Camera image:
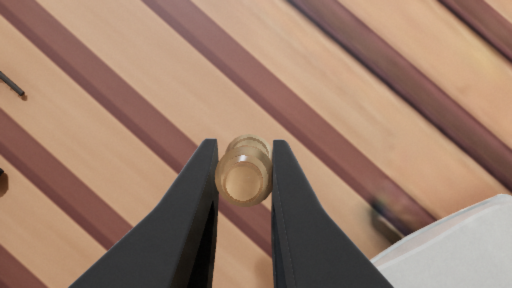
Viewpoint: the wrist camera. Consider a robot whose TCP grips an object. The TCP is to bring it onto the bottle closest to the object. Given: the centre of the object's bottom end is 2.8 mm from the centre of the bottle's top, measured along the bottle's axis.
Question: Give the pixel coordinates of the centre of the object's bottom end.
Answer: (246, 172)
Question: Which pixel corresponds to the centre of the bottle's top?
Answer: (249, 157)
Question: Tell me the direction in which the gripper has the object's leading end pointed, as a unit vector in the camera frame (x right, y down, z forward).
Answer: [0.01, -0.02, 1.00]
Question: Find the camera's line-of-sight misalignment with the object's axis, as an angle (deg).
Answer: 5
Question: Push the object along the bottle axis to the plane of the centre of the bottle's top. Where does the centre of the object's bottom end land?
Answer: (246, 172)
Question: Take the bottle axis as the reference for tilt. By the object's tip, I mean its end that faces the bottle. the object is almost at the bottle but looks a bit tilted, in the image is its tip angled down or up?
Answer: its tip is angled up.
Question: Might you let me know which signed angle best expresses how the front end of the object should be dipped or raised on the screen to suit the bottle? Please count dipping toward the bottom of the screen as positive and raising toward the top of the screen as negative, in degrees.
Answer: +5°
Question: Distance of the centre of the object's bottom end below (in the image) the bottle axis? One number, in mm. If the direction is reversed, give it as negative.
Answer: +4
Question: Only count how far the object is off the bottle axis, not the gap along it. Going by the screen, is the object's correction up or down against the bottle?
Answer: The correction is up on the screen.
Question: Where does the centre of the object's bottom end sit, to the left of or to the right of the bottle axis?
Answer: left
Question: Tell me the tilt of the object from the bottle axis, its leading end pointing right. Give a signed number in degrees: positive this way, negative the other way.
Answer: +1
